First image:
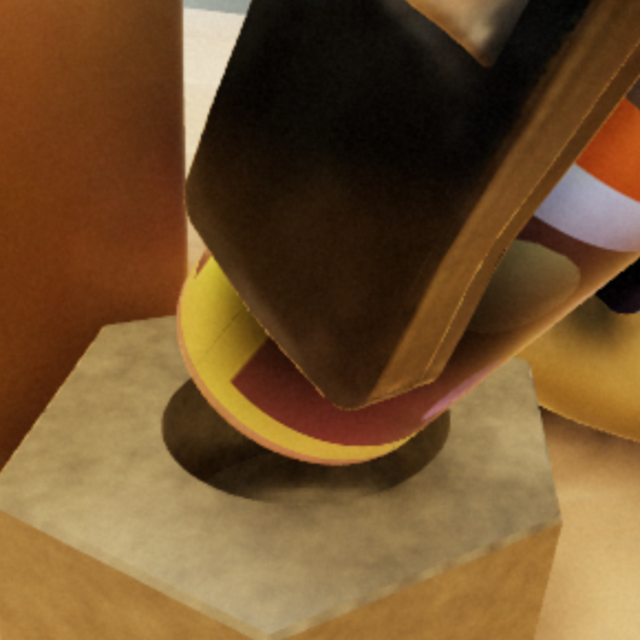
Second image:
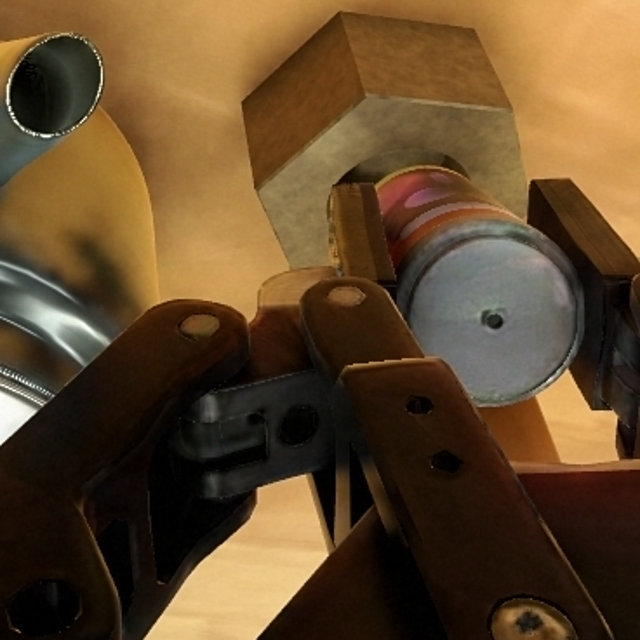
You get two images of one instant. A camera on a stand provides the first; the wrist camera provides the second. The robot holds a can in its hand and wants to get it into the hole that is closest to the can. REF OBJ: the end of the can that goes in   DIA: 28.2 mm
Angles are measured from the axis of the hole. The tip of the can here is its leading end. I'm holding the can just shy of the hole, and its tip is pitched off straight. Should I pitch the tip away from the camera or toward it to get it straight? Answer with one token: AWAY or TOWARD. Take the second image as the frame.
TOWARD

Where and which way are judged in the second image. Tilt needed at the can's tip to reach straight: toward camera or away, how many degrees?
Toward, 34°

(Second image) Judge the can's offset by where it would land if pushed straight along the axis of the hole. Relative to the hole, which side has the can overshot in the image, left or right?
Right

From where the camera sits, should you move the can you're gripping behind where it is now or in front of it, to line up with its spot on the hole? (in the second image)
Behind

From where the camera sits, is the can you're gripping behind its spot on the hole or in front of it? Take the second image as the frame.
In front
